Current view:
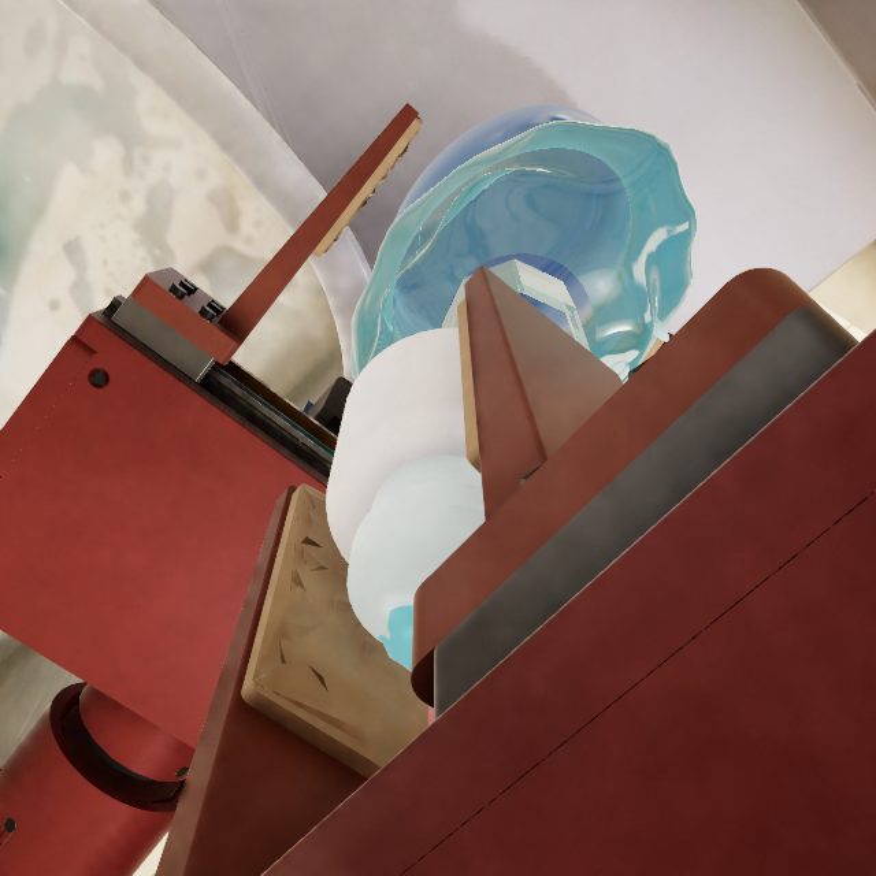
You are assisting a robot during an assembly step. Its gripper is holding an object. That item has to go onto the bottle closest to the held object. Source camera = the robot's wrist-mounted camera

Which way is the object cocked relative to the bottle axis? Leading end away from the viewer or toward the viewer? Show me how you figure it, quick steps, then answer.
If it were straight, the object would be seen about 22° from end-on
It's seen about 27° from end-on
Its rear end leans 27 - 22 = 5° away from the viewer, so its leading end points toward the viewer
Final answer: Toward
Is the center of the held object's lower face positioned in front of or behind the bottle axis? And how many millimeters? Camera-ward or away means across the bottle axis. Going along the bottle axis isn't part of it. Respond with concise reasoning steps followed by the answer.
Leading end at [453, 432], bottle at [517, 359]
Gap along the axis ≈ 28.2 mm
Pushed straight on, it lands at [454, 369]
Its miss has a component of 3.7 px away from the viewer
Scale that way ≈ 5.7 px/mm
Offset = 3.7 / 5.7 = 0.6 mm
Final answer: Behind, 0.6 mm
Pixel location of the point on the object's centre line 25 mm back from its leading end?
[453, 533]
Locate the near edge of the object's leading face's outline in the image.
[441, 328]
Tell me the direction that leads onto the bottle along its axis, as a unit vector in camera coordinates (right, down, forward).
[0.02, -0.38, 0.92]
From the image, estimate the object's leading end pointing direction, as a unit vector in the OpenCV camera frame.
[0.01, -0.47, 0.88]
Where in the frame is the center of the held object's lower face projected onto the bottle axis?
[529, 421]
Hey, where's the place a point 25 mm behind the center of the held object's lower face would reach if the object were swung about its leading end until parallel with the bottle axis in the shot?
[452, 515]
